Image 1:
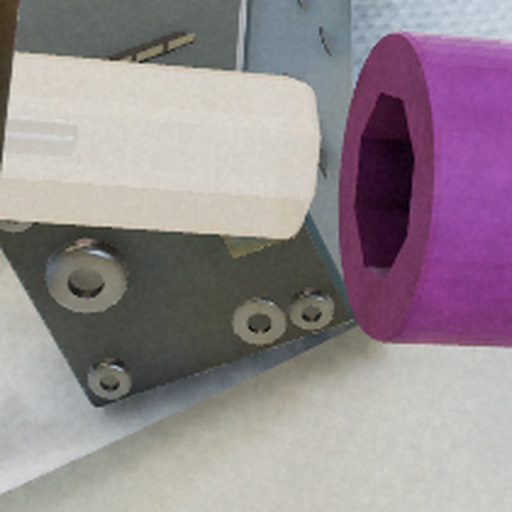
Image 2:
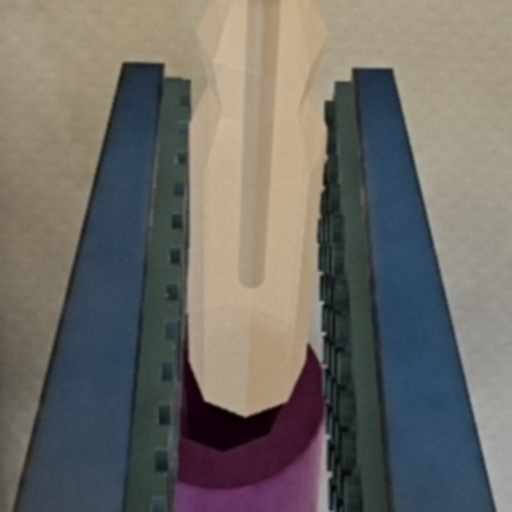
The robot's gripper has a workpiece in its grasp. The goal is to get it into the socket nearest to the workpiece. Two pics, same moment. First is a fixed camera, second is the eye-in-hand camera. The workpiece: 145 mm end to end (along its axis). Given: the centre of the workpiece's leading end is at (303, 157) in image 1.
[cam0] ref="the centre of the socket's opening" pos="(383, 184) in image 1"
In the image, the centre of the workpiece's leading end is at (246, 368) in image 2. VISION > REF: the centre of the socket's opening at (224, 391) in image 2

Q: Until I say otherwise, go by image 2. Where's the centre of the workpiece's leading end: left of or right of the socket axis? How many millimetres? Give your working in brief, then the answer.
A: Leading end at (246, 368), socket at (224, 391)
Gap along the axis ≈ 7.4 mm
Pushed straight in, it lands at (247, 395)
Its miss has a component of 22.2 px right
Scale that way ≈ 6.99 px/mm
Offset = 22.2 / 6.99 = 3.2 mm
Answer: right, 3.2 mm
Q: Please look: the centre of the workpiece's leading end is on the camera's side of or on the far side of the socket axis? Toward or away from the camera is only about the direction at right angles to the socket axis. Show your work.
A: Image 2: leading end at (246, 368), socket at (224, 391)
Image 1: leading end at (303, 157), socket at (383, 184)
Let g be the gap along the axis, d the offset away from image 2's camera, and s the offset to the right in image 2
s ≈ 3.2 mm
In image 2 it looks 2.9 mm out along the axis: 0.48 g + 0.87 d - 0.02 s = 2.9
In image 1 it looks 7.8 mm out along the axis: 0.95 g + 0.14 d + 0.28 s = 7.8
Solving: g = 7.4 mm, d = -0.7 mm
Answer: camera's side
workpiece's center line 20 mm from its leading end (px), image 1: (96, 141)
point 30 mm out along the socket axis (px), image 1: (72, 165)
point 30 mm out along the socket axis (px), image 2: (220, 272)
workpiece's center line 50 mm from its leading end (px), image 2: (258, 134)
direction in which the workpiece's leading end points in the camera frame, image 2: [-0.08, 0.72, 0.69]
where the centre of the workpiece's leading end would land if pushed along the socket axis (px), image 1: (376, 162)
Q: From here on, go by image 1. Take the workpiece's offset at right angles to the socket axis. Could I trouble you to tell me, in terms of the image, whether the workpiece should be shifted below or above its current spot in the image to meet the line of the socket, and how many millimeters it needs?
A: Below, 2.0 mm
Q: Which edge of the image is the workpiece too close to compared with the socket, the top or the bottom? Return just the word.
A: top
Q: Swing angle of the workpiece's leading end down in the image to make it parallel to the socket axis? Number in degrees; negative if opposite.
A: -1
